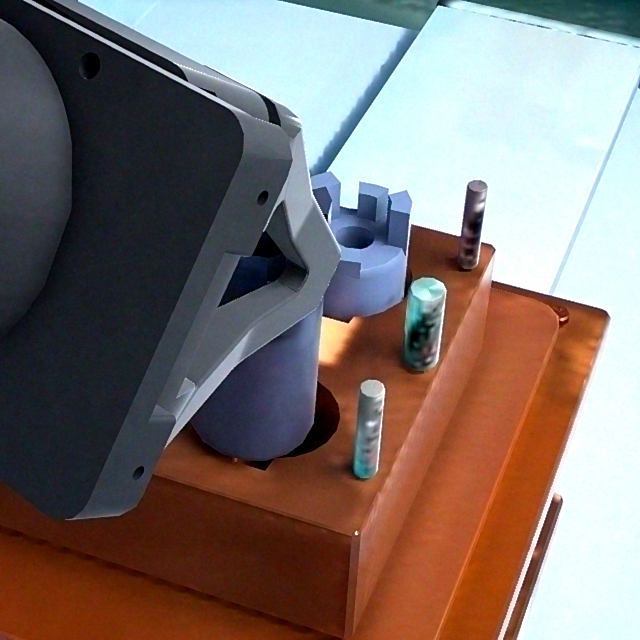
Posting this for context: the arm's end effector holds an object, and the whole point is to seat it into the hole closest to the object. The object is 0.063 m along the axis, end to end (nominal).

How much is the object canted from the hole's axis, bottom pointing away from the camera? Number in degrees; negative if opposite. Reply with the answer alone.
-1

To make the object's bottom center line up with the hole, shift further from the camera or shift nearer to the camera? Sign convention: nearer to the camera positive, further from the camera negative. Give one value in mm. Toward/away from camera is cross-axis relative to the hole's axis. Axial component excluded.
-1.9

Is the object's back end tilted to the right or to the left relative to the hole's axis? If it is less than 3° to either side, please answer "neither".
neither

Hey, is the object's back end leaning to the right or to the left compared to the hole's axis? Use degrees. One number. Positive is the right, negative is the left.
+1

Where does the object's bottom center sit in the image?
(251, 419)

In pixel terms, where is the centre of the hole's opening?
(276, 419)

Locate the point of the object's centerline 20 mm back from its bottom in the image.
(253, 354)

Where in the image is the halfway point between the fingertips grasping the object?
(273, 248)

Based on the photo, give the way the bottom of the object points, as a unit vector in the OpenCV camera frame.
[-0.06, 0.77, 0.63]

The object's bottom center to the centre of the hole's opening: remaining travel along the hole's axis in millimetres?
1.7 mm

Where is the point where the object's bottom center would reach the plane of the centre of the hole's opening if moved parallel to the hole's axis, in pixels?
(251, 424)
